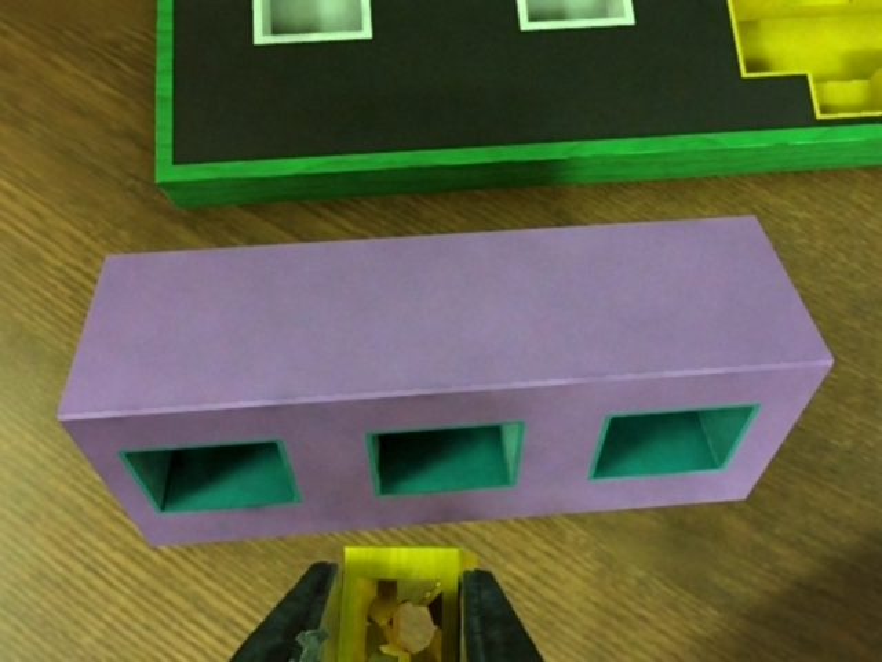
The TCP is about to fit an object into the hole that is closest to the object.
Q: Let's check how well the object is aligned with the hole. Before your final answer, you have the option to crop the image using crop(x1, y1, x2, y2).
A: crop(190, 232, 620, 662)
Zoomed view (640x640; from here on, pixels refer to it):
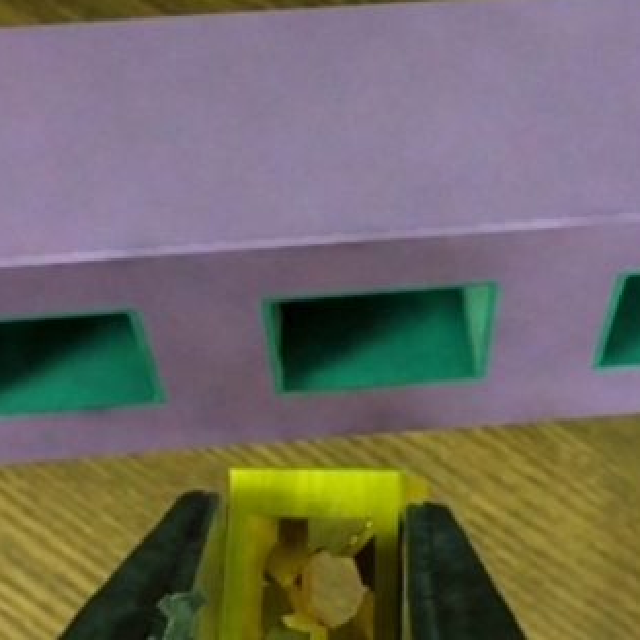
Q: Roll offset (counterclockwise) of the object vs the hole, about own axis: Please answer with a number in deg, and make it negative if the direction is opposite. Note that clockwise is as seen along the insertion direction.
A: +12
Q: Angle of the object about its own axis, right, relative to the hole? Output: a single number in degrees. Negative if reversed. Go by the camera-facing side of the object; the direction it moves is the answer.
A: -12
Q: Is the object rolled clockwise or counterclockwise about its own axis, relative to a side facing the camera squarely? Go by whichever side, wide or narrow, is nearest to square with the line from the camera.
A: Counterclockwise
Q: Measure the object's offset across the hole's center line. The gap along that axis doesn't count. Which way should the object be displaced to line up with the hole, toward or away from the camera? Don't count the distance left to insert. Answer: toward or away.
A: toward
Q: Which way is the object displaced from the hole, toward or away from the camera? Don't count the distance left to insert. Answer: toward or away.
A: away
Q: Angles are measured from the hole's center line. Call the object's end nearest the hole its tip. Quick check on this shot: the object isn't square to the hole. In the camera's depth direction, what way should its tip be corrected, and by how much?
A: Away from the camera, 20°
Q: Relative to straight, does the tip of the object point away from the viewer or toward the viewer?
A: toward
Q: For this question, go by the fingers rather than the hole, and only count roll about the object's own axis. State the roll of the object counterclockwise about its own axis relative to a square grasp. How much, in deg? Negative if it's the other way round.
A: +12
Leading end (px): (331, 471)
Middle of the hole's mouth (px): (380, 341)
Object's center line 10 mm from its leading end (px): (327, 585)
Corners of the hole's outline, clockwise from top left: (269, 301), (489, 285), (477, 376), (282, 391)
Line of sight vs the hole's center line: 60 degrees
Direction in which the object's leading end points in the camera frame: [0.03, -0.94, 0.34]
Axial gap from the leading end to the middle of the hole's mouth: 8.3 mm
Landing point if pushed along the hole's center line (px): (327, 391)
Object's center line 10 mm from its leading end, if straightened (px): (338, 579)
